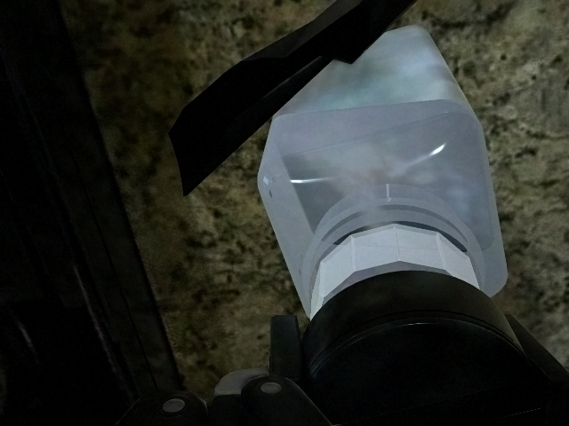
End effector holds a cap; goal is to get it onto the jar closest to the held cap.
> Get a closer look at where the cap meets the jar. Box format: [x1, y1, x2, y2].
[249, 106, 569, 426]
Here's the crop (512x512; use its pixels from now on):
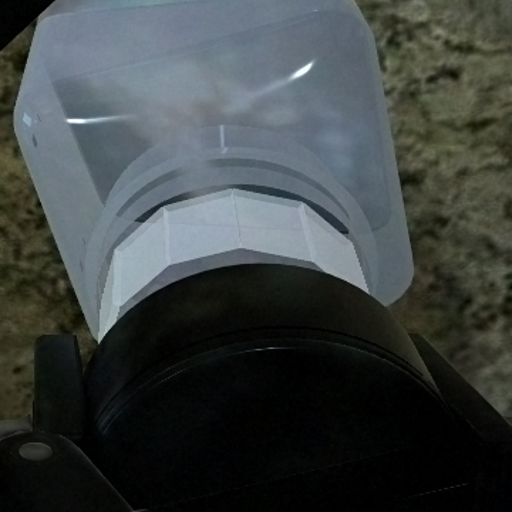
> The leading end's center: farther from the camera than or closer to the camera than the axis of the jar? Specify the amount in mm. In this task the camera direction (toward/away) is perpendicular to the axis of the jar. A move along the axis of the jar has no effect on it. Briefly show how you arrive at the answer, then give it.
Leading end at [248, 408], jar at [238, 357]
Gap along the axis ≈ 12.3 mm
Pushed straight on, it lands at [241, 356]
Its miss has a component of 1.1 px closer to the camera
Scale that way ≈ 4.64 px/mm
Offset = 1.1 / 4.64 = 0.2 mm
So: closer, 0.2 mm
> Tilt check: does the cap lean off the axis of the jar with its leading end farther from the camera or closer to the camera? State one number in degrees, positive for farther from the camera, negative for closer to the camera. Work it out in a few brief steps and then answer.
If it were straight, the cap would be seen about 44° from end-on
It's seen about 40° from end-on
Its back end leans 44 - 40 = 4° closer to the camera, so its leading end points farther from the camera
So: 4
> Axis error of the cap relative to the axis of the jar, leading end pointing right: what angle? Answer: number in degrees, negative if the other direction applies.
-4
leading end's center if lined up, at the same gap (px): [245, 410]
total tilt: 6°
